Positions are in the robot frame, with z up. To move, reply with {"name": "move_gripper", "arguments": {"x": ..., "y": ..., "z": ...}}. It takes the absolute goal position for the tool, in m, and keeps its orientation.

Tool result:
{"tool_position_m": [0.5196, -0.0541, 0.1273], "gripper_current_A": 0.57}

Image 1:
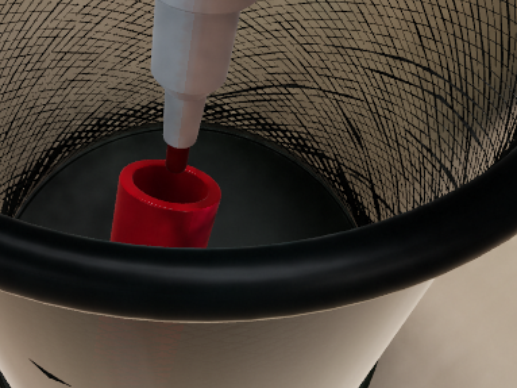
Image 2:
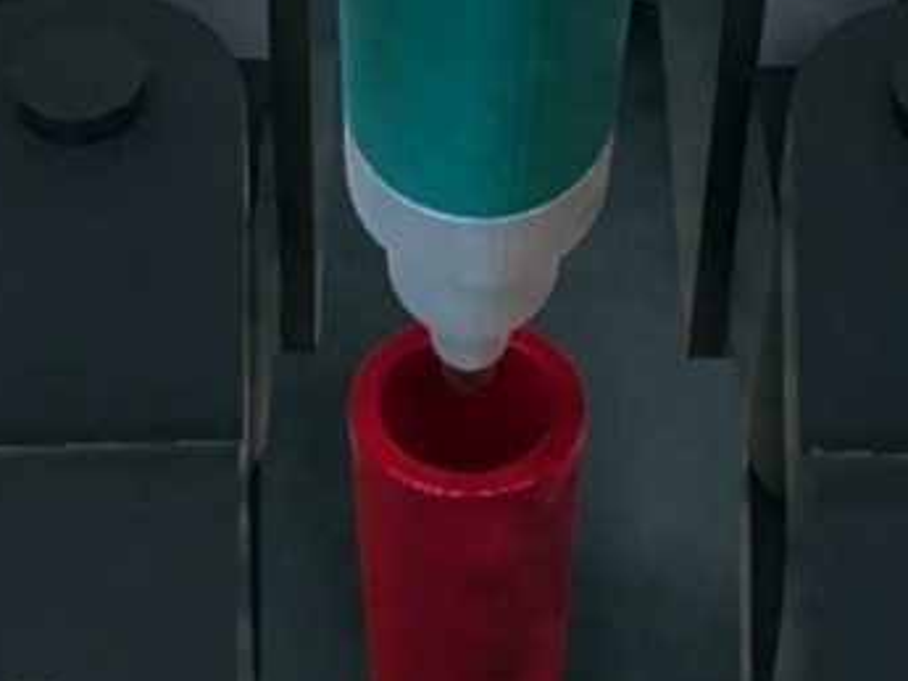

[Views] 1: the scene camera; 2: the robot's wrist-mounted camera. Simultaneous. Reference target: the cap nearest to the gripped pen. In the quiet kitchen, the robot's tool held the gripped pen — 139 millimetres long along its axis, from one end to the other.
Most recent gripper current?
0.57 A

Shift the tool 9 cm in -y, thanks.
{"name": "move_gripper", "arguments": {"x": 0.5196, "y": -0.1441, "z": 0.1273}}
